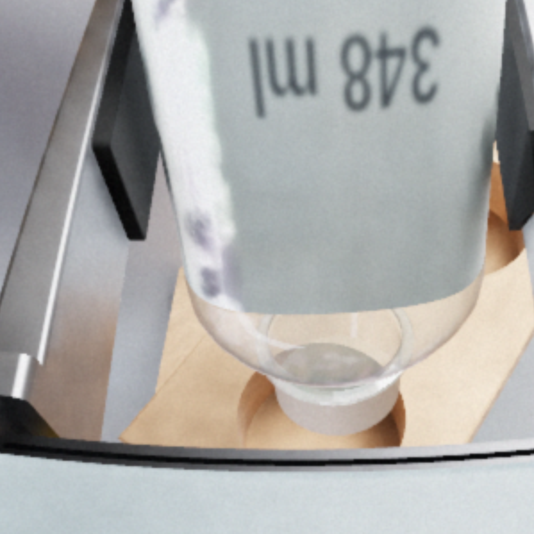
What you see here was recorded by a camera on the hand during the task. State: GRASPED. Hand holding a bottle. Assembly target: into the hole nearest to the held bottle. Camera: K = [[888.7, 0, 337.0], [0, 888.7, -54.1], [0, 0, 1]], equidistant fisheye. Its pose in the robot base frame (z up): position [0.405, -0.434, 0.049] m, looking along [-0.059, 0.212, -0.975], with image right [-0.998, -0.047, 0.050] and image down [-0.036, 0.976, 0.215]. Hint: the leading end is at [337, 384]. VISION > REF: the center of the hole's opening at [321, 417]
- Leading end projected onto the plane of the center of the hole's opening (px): [337, 390]
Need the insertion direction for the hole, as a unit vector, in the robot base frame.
[-0.07, 0.87, -0.49]
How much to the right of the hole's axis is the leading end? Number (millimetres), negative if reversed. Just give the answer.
4.7
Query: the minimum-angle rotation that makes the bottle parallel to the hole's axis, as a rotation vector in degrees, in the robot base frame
[-14, -2, -1]
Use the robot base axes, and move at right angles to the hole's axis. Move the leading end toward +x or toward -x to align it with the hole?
+x
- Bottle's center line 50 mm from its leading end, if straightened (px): [335, 308]
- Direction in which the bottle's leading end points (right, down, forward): [0.03, 0.88, 0.47]
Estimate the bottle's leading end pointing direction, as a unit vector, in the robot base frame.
[-0.09, 0.96, -0.26]
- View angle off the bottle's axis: 34 deg
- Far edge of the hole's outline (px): [317, 342]
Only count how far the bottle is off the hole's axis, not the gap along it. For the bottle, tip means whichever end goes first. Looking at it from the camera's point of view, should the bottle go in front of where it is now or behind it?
front
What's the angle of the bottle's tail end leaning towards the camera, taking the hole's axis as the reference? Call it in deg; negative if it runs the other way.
-14
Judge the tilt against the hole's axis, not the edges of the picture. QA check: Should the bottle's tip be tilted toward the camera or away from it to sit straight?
The tip should be tilted 14° away from the camera.
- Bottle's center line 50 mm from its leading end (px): [329, 262]
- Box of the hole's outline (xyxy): [237, 342, 405, 496]
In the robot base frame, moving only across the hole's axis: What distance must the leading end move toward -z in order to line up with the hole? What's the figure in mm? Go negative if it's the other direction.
-6.6
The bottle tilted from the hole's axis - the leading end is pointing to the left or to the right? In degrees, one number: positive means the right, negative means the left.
1
